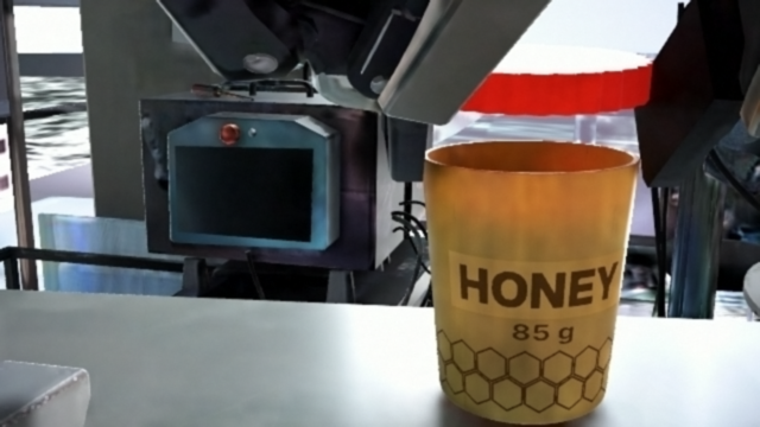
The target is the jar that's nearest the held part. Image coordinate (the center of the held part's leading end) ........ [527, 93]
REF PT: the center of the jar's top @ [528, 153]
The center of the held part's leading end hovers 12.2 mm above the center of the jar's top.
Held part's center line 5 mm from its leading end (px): [528, 70]
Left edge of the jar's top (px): [420, 151]
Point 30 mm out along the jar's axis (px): [533, 7]
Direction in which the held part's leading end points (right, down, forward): [0.01, 0.95, 0.31]
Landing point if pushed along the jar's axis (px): [524, 151]
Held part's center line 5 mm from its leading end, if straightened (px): [528, 70]
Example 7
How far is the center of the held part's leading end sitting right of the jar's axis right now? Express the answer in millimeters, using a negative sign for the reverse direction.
-0.7
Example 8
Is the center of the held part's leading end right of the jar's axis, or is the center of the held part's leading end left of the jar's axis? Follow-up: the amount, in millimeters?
Left, 0.7 mm
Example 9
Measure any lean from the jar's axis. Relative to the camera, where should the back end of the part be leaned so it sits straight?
Away from the camera
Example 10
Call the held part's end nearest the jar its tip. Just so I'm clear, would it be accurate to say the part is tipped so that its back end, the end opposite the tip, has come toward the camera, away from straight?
Yes
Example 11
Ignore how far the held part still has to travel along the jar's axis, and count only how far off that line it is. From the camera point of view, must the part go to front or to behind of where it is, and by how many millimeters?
To front, 3.6 mm
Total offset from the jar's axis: 3.6 mm
